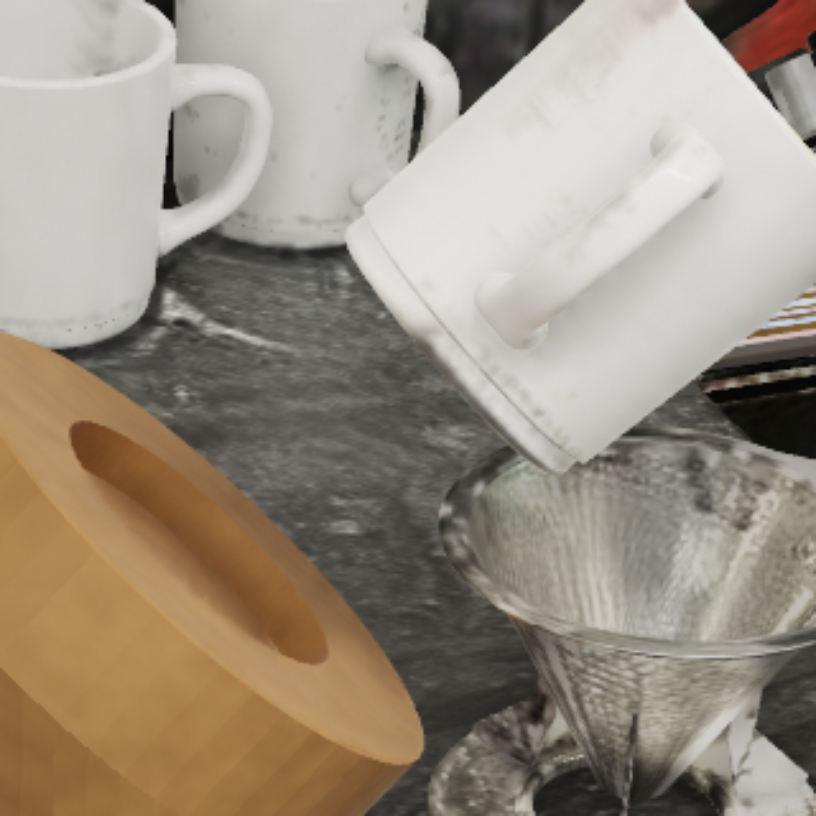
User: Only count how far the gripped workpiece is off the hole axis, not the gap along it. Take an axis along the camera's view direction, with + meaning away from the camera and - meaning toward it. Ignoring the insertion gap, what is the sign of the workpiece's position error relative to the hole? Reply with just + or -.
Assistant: -
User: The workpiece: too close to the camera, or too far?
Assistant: Too close
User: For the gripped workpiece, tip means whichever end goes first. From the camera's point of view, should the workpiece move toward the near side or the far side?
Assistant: Toward the far side.
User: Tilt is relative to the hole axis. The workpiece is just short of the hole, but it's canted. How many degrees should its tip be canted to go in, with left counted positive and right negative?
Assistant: -6°
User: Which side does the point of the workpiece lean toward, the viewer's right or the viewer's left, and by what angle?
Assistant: The viewer's left, 6°
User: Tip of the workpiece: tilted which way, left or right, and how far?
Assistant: 6° to the left
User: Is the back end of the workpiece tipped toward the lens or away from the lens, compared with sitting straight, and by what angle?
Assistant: Away from the lens, 2°
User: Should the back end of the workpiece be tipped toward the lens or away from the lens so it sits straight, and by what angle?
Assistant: Toward the lens, 2°
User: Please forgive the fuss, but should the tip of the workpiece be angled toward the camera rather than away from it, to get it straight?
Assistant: No
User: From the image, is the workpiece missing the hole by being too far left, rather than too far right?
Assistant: No
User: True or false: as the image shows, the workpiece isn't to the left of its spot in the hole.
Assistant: True
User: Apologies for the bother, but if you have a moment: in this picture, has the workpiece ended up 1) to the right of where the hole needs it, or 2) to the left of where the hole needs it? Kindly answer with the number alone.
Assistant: 1
